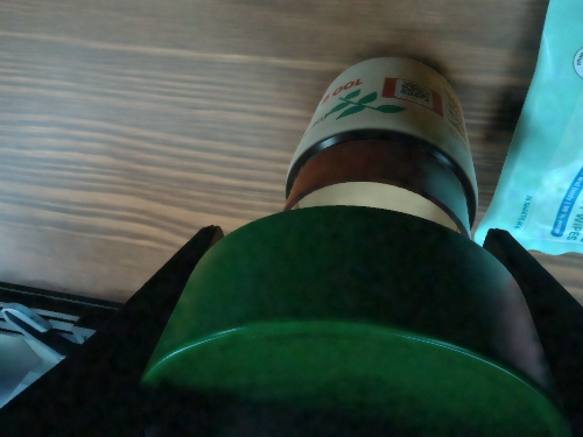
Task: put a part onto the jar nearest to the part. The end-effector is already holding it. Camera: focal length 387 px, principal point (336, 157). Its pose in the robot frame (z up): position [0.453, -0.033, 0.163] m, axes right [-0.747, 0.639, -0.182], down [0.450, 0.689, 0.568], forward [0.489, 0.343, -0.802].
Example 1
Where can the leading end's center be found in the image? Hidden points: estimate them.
(351, 336)
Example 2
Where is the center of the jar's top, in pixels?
(370, 253)
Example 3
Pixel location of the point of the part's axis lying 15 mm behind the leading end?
(346, 418)
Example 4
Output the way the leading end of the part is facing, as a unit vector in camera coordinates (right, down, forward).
[0.09, -0.52, 0.85]
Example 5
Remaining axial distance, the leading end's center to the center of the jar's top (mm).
37 mm
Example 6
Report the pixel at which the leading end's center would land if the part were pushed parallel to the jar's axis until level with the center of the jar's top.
(371, 211)
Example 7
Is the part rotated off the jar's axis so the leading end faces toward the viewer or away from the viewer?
Away
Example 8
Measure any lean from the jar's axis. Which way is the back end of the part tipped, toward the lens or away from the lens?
Toward the lens
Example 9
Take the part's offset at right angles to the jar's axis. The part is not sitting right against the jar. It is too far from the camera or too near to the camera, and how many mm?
Too near to the camera, by 17 mm.
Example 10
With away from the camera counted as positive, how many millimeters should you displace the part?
17 mm
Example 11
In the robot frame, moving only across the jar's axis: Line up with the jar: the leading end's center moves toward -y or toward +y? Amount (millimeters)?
+y, 14 mm
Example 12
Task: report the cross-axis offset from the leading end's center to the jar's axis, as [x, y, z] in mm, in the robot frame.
[11.0, 13.6, 0.0]
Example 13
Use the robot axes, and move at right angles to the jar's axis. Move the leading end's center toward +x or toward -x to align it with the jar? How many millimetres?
+x, 11 mm
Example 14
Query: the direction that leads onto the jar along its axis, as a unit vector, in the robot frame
[0.00, 0.00, -1.00]
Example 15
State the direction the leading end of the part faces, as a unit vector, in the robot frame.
[0.12, -0.01, -0.99]
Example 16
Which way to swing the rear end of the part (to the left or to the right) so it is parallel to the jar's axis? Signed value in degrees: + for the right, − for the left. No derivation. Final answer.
-5.3
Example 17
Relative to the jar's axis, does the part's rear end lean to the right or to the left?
Right
